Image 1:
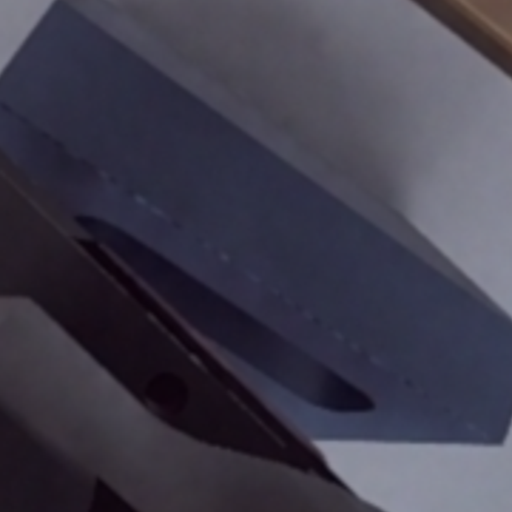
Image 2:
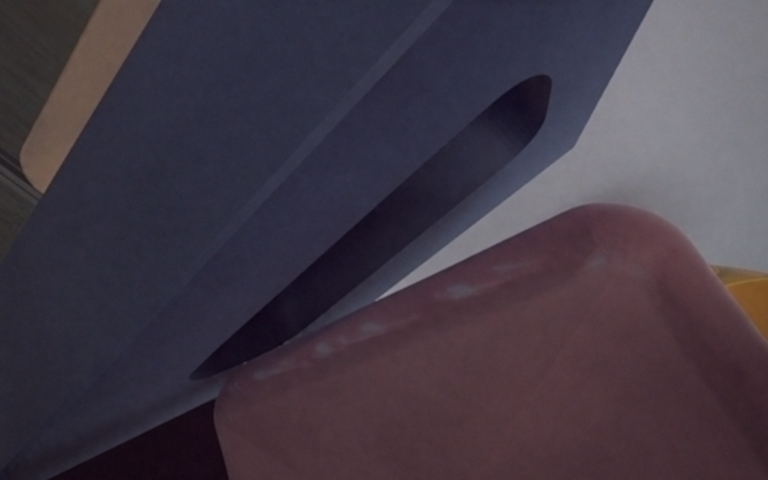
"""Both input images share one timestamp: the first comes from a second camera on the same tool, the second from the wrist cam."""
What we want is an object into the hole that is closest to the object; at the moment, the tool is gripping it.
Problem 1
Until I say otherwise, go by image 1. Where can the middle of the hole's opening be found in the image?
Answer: (217, 320)

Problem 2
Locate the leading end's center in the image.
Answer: (201, 354)

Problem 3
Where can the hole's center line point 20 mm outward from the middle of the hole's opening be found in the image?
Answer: (174, 399)

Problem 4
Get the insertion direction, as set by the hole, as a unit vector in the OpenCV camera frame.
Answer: [0.47, -0.80, 0.36]

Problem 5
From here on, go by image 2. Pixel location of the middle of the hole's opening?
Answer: (359, 261)

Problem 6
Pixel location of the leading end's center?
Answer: (386, 299)

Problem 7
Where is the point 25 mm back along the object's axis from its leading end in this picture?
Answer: (446, 451)

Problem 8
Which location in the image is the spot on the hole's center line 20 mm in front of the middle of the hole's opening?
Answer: (423, 358)

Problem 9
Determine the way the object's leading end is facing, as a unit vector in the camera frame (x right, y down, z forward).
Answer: [-0.37, -0.89, 0.28]

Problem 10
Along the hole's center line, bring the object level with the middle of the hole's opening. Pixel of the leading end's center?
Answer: (360, 260)

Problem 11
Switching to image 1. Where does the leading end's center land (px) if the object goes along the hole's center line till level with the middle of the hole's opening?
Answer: (218, 321)

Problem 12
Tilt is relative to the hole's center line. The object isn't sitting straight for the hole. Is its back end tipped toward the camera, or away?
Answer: Toward

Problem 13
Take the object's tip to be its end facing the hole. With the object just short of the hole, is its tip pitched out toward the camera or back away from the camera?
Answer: Back away from the camera

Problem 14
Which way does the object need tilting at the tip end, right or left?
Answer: Left

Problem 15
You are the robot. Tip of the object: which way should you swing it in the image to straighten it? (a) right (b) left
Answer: b

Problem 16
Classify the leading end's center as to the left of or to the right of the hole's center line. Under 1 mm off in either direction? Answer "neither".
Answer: neither

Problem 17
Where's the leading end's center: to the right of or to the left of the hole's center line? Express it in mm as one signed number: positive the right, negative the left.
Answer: 0.3

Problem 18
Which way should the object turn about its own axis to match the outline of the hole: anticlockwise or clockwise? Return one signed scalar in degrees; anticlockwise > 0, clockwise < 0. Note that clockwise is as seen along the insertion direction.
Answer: -2

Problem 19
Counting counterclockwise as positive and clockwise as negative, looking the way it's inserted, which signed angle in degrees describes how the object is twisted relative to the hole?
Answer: 2°

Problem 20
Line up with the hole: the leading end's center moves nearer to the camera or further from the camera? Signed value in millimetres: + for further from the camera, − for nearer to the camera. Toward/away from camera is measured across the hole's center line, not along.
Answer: 0.0

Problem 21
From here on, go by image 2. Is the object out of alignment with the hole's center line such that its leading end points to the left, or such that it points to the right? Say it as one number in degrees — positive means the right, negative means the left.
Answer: 12

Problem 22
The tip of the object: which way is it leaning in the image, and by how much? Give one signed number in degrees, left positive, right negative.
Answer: -12°

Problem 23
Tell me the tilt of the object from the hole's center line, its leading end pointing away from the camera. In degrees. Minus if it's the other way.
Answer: 0

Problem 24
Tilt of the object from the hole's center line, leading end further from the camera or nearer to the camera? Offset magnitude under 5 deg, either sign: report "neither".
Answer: neither
